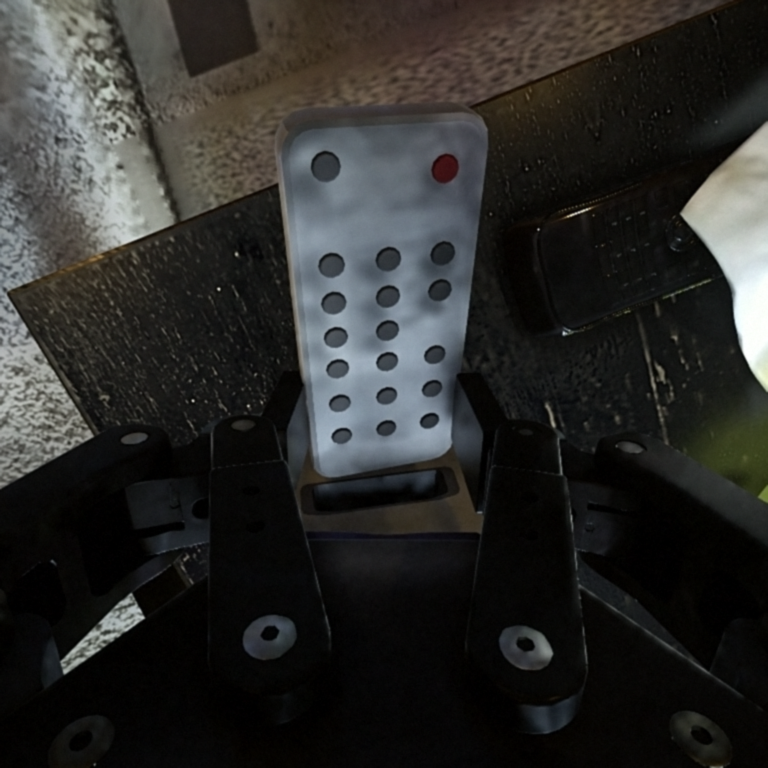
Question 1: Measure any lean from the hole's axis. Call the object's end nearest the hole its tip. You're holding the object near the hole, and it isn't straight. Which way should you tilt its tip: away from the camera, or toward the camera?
away
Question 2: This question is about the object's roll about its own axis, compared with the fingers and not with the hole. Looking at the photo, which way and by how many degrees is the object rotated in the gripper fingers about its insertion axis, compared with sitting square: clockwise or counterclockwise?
counterclockwise, 14°
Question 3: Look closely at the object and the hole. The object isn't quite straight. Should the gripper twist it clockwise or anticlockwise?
clockwise
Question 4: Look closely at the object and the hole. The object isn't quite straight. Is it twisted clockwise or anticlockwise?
anticlockwise
